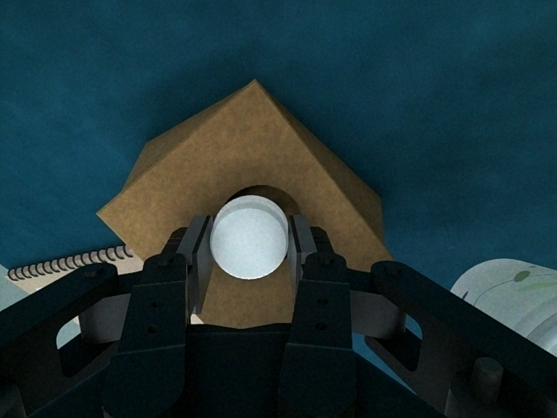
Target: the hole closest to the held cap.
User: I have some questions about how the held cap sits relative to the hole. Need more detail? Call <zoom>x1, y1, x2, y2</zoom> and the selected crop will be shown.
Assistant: <zoom>130, 110, 340, 320</zoom>
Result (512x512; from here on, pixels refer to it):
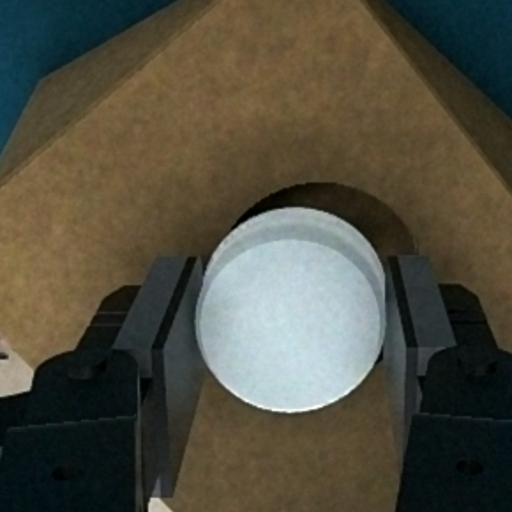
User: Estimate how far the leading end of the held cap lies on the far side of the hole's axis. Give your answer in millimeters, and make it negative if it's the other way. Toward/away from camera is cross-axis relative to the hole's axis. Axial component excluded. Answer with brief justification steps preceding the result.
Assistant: Leading end at (295, 295), hole at (319, 284)
Gap along the axis ≈ 1.5 mm
Pushed straight in, it lands at (295, 292)
Its miss has a component of 7.7 px away from the camera
Scale that way ≈ 5.58 px/mm
Offset = 7.7 / 5.58 = 1.4 mm
Final answer: +1.4
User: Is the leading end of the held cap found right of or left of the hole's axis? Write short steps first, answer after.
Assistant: Leading end at (295, 295), hole at (319, 284)
Gap along the axis ≈ 1.5 mm
Pushed straight in, it lands at (295, 292)
Its miss has a component of 24.0 px left
Scale that way ≈ 5.83 px/mm
Offset = 24.0 / 5.83 = 4.1 mm
Final answer: Left
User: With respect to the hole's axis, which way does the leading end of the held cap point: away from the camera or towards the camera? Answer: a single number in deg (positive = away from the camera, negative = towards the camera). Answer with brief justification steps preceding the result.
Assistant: If it were straight, the held cap would be seen about 18° from end-on
It's seen about 17° from end-on
Its back end leans 18 - 17 = 1° towards the camera, so its leading end points away from the camera
Final answer: +1
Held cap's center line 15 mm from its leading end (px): (292, 324)
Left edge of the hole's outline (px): (214, 285)
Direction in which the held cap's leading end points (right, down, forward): [-0.04, -0.25, 0.97]
